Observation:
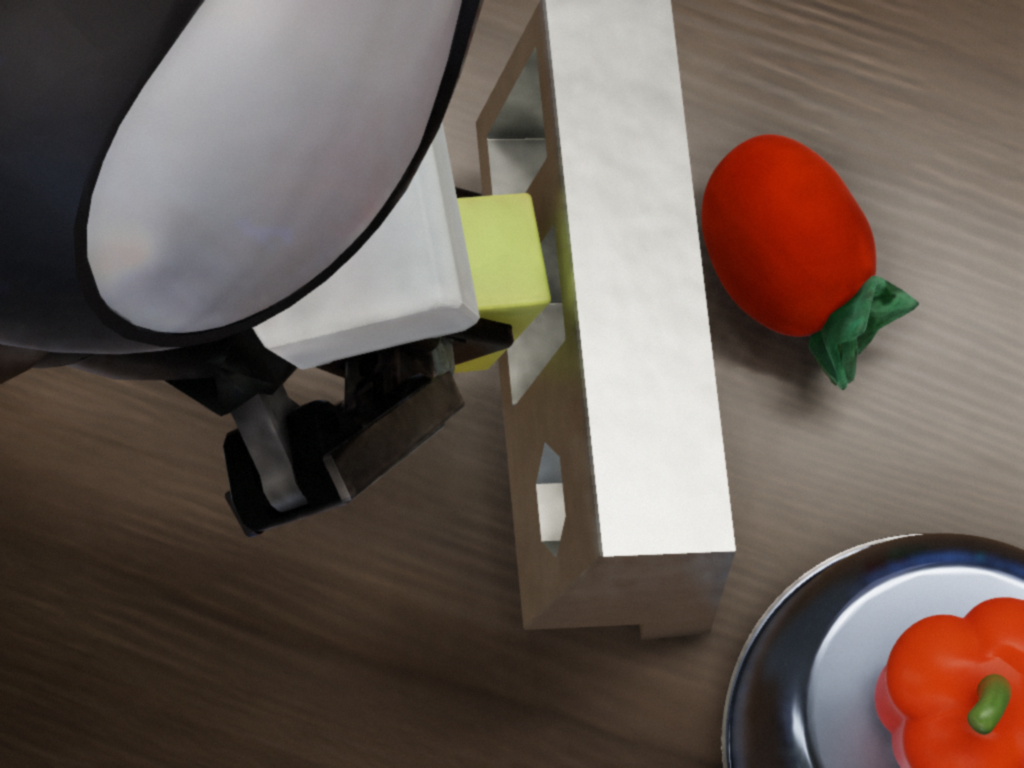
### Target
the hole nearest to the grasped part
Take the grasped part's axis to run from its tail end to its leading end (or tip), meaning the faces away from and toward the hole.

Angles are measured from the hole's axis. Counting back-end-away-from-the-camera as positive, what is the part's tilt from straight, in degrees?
-4.4 degrees
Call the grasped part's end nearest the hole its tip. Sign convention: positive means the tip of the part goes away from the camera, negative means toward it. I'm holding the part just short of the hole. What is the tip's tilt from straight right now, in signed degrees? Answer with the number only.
4.4
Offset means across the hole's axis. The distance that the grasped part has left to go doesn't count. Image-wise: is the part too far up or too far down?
Too far up
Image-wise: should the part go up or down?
Down
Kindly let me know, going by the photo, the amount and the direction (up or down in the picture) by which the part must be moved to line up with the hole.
Down, 9.3 mm
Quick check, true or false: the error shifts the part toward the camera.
False
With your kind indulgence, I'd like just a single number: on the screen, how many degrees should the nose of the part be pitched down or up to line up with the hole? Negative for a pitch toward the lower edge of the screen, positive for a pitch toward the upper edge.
-4.4°
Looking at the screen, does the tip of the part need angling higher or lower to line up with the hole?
Lower
